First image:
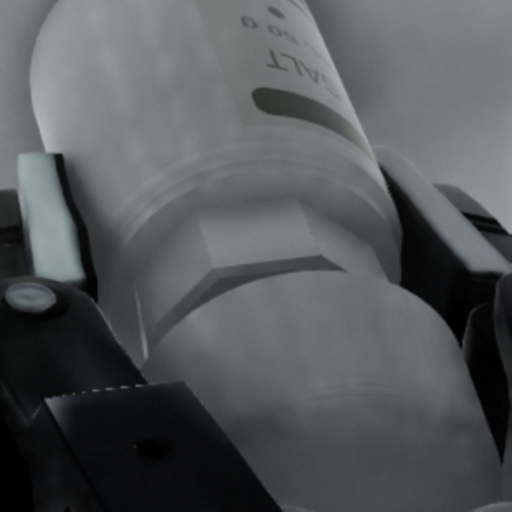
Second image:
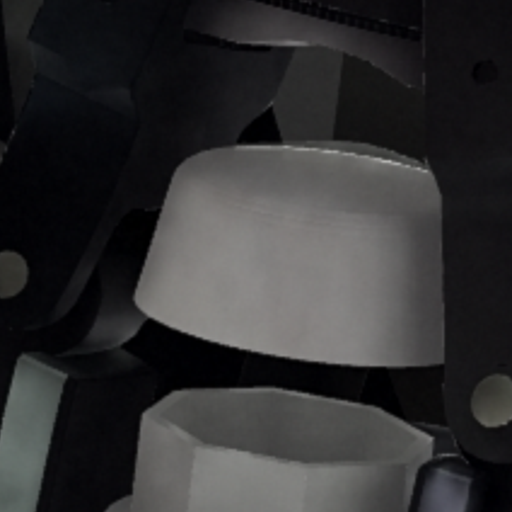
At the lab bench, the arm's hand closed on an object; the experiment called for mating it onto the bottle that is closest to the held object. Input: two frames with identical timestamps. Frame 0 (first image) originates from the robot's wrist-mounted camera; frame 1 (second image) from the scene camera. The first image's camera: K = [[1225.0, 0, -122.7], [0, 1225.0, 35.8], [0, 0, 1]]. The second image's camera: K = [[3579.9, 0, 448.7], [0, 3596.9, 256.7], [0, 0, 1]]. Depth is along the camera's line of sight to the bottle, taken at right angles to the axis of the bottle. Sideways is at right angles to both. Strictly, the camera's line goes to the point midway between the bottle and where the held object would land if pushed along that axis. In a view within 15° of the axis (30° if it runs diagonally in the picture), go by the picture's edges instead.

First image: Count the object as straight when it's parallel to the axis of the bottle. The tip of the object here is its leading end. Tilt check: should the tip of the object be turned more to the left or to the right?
right
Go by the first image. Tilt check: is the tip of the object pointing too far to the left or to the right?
left
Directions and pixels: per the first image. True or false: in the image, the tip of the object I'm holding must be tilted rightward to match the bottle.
True
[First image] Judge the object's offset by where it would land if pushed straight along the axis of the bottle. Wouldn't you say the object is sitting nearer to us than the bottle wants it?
Yes
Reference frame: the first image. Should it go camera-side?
No.
